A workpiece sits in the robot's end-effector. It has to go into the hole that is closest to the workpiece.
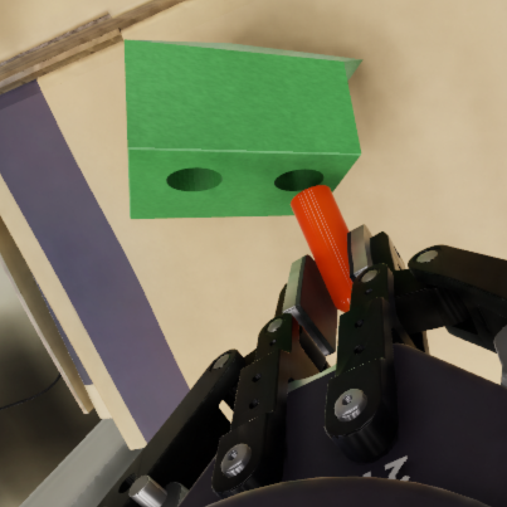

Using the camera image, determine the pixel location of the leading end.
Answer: (310, 196)
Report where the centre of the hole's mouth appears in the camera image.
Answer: (299, 180)
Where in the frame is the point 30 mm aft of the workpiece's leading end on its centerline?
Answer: (340, 264)
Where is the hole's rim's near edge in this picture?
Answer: (297, 169)
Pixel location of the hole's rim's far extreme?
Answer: (301, 190)
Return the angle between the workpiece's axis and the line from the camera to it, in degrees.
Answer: 67°
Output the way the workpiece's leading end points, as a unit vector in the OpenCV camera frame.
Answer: [-0.40, -0.86, 0.31]
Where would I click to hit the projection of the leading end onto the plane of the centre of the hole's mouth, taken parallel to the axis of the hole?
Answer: (307, 182)
